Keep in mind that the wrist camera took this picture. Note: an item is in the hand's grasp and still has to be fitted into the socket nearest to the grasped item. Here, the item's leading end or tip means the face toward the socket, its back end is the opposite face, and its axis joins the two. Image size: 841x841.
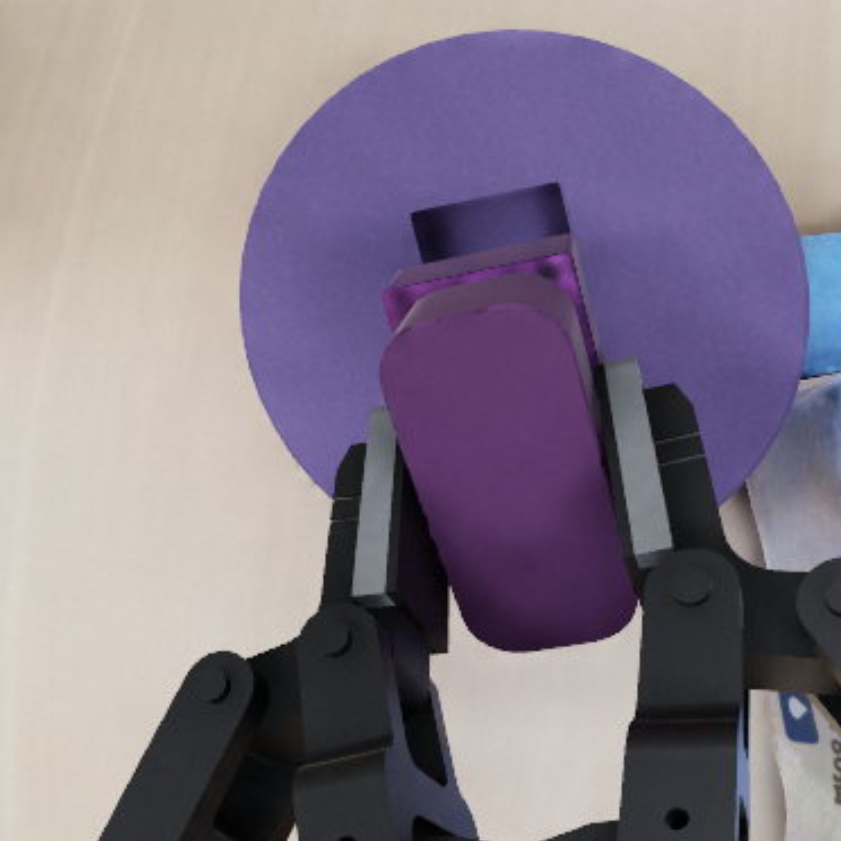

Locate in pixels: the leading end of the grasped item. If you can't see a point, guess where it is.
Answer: (528,411)
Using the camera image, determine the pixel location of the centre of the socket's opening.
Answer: (516,331)
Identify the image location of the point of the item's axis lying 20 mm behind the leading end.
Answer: (520,462)
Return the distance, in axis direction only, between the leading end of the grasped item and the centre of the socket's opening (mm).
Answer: 51.2
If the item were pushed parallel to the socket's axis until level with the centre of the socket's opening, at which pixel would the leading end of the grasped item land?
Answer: (544,324)
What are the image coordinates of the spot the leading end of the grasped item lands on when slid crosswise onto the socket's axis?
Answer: (492,420)
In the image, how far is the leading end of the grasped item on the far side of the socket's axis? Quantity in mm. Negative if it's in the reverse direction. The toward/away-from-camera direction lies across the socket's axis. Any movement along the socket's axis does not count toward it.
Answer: -3.3
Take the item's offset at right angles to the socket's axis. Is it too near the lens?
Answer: Yes
